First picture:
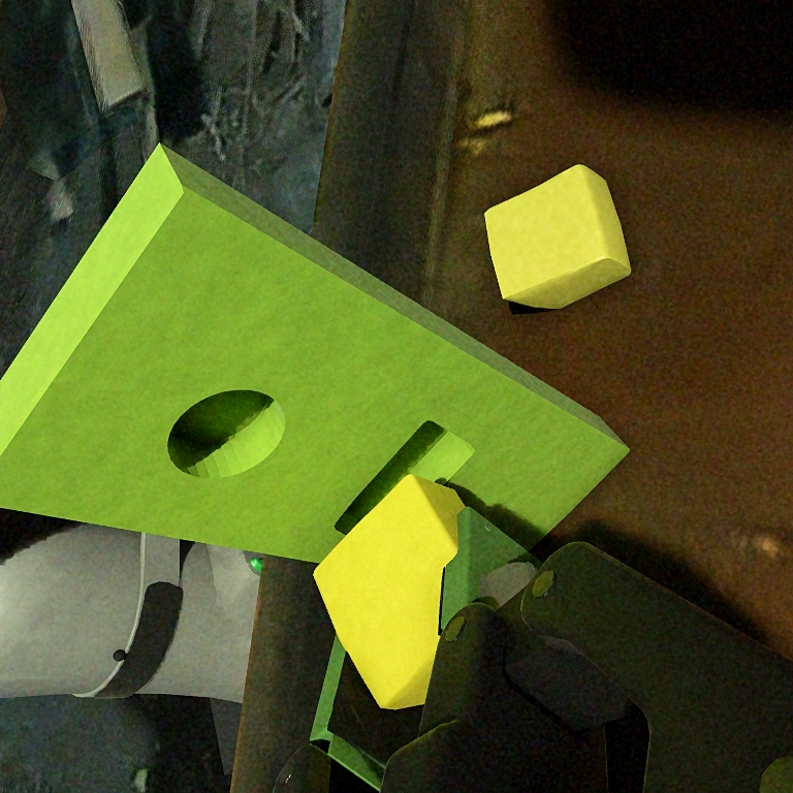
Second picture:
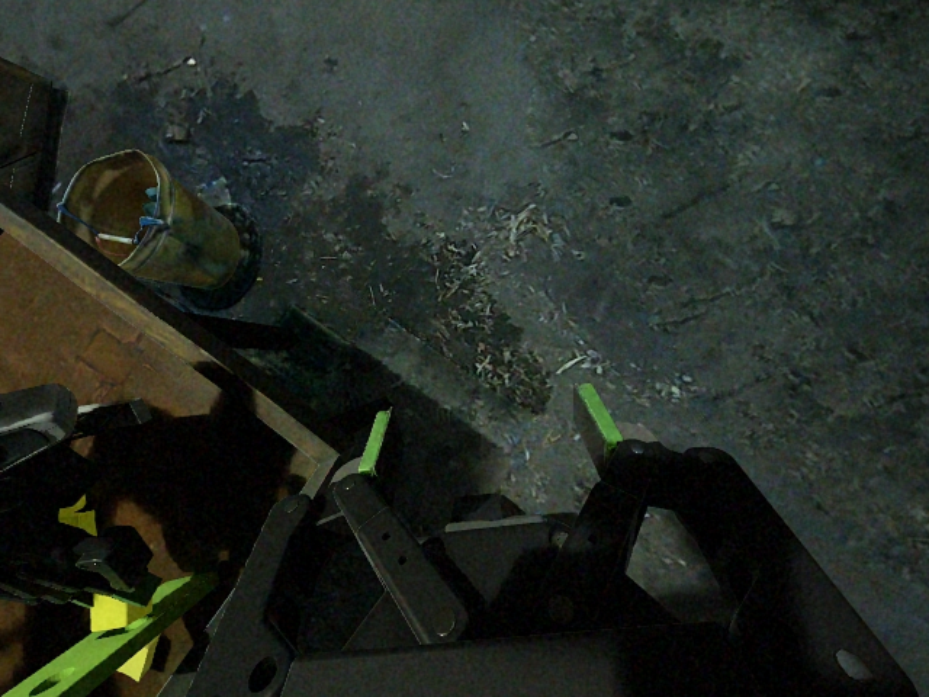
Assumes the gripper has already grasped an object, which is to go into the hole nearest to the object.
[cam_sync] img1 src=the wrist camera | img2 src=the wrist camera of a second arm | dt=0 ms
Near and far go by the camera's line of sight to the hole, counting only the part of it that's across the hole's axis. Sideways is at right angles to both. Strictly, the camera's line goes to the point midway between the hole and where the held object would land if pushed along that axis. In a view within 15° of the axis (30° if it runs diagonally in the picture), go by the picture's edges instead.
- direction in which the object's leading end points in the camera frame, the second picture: [0.19, 0.97, -0.12]
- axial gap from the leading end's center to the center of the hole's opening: 9 mm
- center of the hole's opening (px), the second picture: (126, 626)
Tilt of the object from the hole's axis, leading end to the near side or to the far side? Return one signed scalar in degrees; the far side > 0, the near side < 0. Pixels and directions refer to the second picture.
-1
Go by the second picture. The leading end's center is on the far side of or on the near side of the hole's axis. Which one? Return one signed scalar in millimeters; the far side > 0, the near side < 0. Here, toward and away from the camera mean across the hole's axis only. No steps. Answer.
-10
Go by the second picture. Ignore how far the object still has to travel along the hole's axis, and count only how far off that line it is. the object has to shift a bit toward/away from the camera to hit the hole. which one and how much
away, 10 mm
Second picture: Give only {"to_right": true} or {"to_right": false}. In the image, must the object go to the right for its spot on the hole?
{"to_right": true}
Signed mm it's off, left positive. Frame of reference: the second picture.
1 mm
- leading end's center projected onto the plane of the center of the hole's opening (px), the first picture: (364, 504)
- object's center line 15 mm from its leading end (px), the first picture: (409, 586)
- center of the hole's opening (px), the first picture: (401, 490)
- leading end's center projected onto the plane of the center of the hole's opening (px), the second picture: (125, 630)
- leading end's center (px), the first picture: (379, 532)
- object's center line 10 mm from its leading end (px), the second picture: (122, 610)
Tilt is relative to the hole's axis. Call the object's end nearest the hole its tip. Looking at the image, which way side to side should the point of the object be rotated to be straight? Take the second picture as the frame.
Right
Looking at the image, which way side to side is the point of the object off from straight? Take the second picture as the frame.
Left
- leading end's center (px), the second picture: (123, 621)
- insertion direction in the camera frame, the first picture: [-0.43, -0.63, 0.64]
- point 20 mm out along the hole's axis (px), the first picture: (440, 554)
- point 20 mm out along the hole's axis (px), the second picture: (122, 605)
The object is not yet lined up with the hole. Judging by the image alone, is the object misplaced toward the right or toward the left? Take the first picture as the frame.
Toward the left
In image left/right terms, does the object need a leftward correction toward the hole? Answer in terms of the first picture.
No
